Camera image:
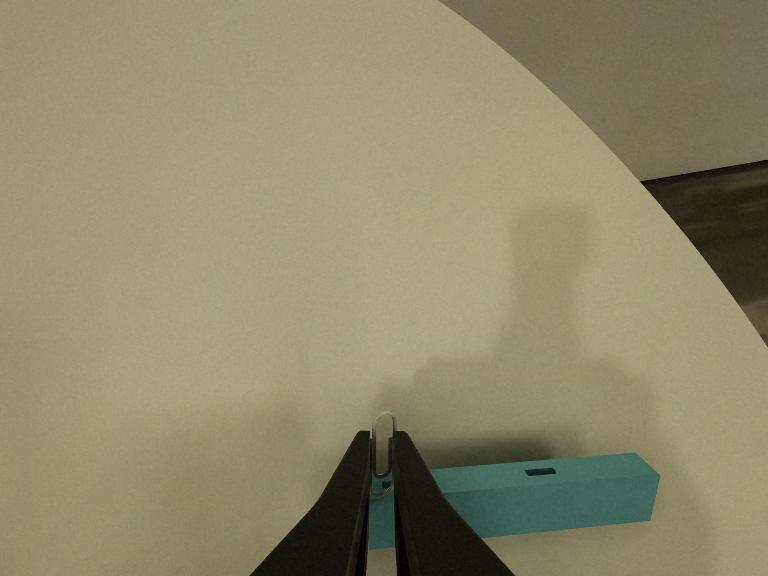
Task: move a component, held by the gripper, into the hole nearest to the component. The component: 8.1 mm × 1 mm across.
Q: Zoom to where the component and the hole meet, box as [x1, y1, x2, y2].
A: [290, 370, 480, 560]
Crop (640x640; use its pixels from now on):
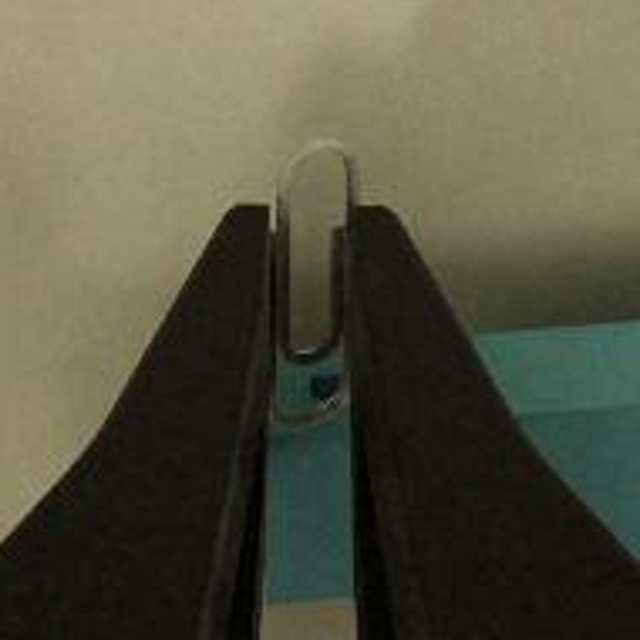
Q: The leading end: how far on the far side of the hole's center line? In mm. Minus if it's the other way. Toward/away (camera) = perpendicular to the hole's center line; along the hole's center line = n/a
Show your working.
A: Leading end at (309, 425), hole at (363, 384)
Gap along the axis ≈ 1.2 mm
Pushed straight in, it lands at (309, 437)
Its miss has a component of 53.8 px closer to the camera
Scale that way ≈ 8.85 px/mm
Offset = 53.8 / 8.85 = 6.1 mm
So: -6.1
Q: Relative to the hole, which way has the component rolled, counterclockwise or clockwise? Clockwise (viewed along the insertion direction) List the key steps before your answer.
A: Across its leading end, its midline runs from (276, 434) to (342, 416)
Matched to the hole, that would run from (275, 428) to (344, 422)
So it's rolled about 12° counterclockwise
So: Counterclockwise
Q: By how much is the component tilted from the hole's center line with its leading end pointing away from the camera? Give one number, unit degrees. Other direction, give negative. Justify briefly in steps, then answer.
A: If it were straight, the component would be seen about 46° from end-on
It's seen about 41° from end-on
Its rear end leans 46 - 41 = 5° closer to the camera, so its leading end points farther from the camera
So: +5
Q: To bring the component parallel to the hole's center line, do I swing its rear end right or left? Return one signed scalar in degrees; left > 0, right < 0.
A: 0
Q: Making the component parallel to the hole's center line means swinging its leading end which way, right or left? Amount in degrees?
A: 0 deg
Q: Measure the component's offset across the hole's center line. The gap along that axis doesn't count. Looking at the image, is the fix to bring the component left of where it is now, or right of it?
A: The fix is to bring it right.
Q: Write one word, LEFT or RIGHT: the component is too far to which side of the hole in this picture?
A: LEFT
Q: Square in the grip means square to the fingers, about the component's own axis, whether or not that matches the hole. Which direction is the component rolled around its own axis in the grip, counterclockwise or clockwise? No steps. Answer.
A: Counterclockwise
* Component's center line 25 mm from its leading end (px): (311, 184)
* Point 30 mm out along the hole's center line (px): (366, 83)
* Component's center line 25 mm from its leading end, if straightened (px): (309, 166)
